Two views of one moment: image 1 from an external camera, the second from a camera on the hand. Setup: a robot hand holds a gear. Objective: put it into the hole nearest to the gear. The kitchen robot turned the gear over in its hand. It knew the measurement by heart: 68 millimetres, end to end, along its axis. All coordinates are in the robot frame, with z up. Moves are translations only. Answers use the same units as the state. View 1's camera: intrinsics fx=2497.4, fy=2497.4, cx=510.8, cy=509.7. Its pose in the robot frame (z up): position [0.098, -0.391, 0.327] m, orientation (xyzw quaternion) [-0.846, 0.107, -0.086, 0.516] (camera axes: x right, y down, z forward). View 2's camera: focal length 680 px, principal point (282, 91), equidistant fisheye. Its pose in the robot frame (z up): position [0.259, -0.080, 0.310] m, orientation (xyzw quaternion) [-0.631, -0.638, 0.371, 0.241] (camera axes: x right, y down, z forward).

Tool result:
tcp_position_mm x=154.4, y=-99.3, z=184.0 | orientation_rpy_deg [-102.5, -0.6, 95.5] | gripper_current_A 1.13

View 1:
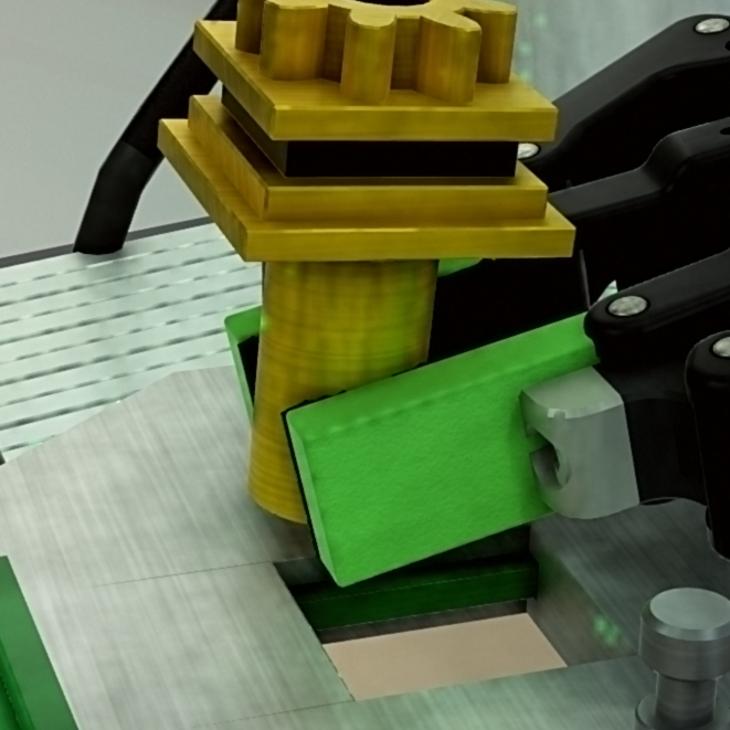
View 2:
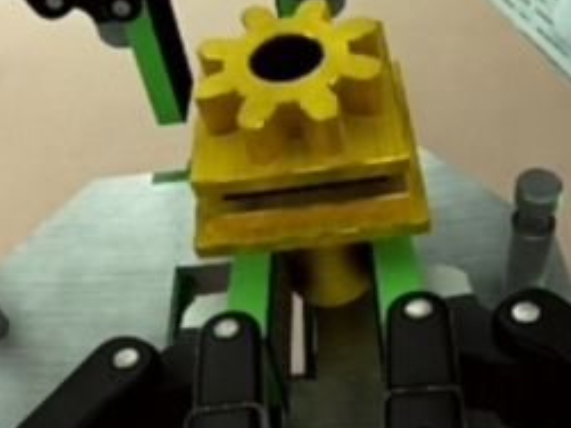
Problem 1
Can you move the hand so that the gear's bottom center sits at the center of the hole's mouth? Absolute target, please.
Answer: x=165.3, y=-121.9, z=177.6
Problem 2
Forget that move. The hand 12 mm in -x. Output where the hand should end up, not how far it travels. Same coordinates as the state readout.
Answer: x=142.4, y=-99.3, z=184.0
